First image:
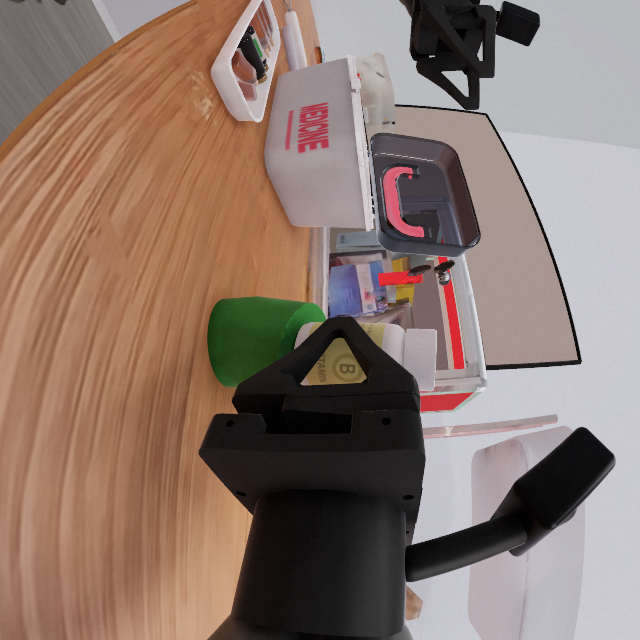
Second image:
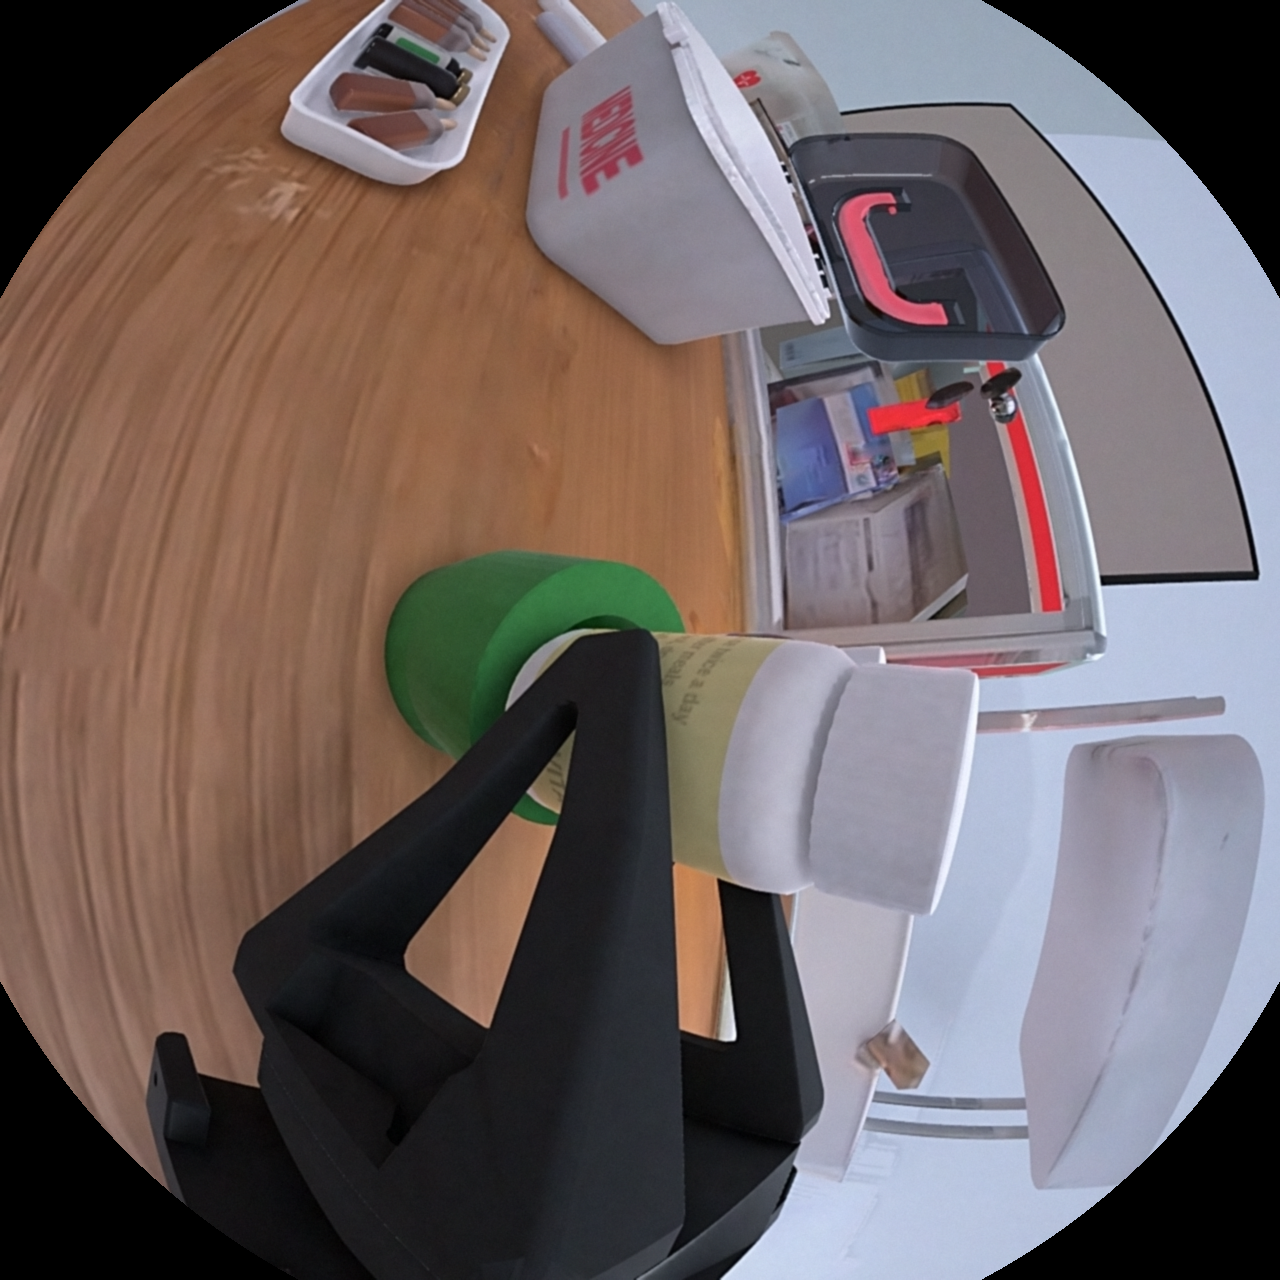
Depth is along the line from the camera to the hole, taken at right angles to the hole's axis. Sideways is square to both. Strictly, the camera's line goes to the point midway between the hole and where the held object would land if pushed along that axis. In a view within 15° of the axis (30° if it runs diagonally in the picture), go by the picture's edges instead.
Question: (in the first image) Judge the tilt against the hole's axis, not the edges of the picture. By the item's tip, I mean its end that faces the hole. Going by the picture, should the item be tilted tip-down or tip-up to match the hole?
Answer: tip-up
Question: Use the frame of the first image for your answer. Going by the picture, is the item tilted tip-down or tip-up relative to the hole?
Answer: tip-down
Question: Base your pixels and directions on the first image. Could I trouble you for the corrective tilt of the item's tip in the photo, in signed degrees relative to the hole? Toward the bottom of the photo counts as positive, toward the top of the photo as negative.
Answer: -8°
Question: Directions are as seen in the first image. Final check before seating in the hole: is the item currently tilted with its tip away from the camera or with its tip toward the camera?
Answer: It is tilted with its tip 6° toward the camera.
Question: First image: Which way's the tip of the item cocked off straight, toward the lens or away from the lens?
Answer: Toward
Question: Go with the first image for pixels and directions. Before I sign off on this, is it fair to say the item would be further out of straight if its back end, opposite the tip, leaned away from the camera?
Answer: Yes
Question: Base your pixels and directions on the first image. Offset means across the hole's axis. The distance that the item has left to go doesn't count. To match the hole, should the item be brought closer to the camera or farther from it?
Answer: Farther
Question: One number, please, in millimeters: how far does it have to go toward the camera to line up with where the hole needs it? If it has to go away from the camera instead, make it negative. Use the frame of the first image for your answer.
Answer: -10.4 mm
